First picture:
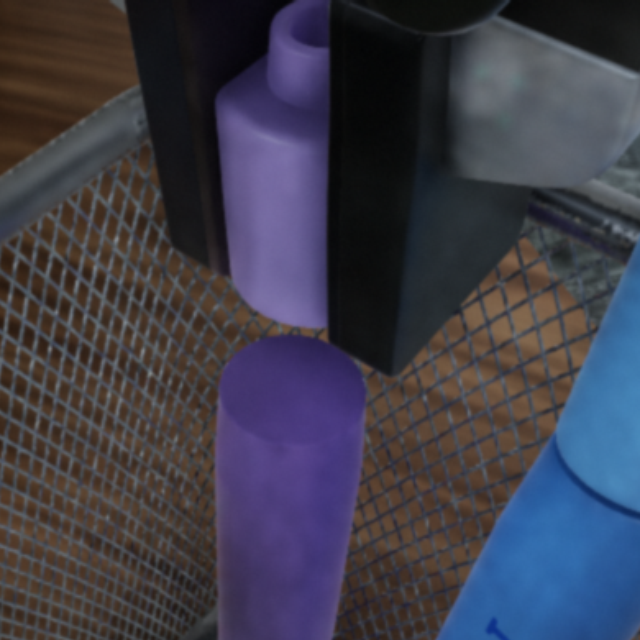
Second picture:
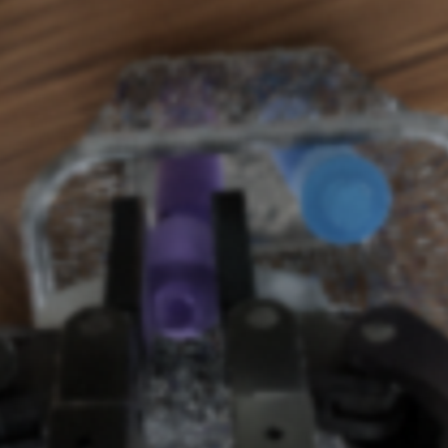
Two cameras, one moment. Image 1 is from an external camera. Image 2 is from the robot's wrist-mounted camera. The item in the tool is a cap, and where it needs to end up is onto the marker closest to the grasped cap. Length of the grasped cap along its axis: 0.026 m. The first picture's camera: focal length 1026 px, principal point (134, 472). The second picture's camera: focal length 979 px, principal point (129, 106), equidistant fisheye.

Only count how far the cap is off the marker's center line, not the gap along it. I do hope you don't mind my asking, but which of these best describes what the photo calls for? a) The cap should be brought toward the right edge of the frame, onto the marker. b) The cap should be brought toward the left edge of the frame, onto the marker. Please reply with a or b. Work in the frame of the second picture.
a
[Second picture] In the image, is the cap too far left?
Yes
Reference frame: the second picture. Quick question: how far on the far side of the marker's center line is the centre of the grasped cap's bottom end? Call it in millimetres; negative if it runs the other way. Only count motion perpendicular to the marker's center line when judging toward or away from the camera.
-3.7
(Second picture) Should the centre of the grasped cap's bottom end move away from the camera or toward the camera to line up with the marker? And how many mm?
Away, 3.7 mm
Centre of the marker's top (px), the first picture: (292, 387)
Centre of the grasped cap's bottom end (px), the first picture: (311, 272)
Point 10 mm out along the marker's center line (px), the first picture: (299, 321)
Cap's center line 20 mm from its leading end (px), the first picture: (325, 92)
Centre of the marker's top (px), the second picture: (188, 234)
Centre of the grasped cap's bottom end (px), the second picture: (180, 246)
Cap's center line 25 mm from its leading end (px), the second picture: (179, 310)
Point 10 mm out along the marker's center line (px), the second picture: (189, 255)
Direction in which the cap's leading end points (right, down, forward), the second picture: [0.06, -0.36, 0.93]
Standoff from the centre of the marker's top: 12.7 mm
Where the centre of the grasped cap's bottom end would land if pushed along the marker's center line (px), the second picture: (180, 220)
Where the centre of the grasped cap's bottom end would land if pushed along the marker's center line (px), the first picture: (301, 359)
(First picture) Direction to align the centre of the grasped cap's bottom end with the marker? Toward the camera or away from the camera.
Toward
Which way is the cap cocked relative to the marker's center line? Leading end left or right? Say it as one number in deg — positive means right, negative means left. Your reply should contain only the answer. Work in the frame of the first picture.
1
